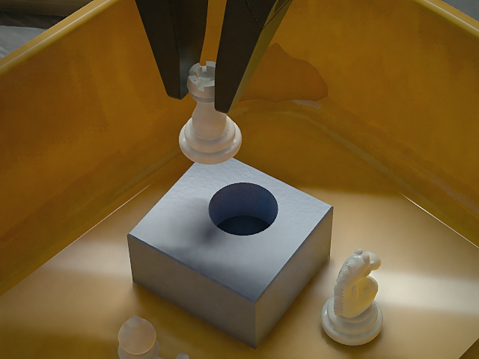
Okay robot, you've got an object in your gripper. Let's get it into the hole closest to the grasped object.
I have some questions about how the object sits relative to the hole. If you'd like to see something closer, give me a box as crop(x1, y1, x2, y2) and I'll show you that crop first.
crop(50, 30, 340, 320)
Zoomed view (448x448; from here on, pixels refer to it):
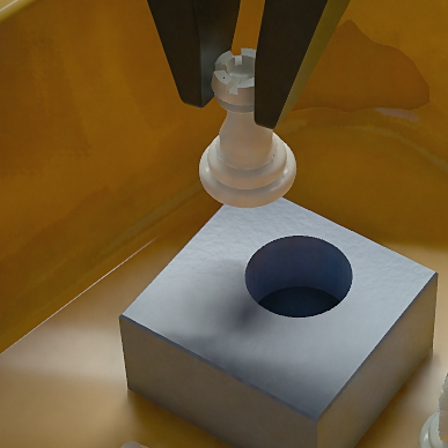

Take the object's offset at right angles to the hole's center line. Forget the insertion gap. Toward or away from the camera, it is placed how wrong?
Too far away from the camera

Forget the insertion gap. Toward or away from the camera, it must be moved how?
Toward the camera

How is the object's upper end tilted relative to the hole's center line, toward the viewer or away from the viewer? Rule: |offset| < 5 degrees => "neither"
neither

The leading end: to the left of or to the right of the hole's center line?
Left

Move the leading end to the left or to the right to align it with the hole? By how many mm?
9.3 mm right

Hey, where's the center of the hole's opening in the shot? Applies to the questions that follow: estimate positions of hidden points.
(298, 275)

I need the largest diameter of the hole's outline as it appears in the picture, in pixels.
108

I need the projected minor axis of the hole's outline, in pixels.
82

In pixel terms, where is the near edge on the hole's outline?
(300, 317)

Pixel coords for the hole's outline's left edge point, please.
(244, 277)

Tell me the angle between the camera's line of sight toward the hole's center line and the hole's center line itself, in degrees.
40

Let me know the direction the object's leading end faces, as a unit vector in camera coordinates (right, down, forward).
[0.02, 0.66, 0.75]

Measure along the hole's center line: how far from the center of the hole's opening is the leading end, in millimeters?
18.8 mm

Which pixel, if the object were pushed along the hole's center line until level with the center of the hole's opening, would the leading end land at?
(250, 239)

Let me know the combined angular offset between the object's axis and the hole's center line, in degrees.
0
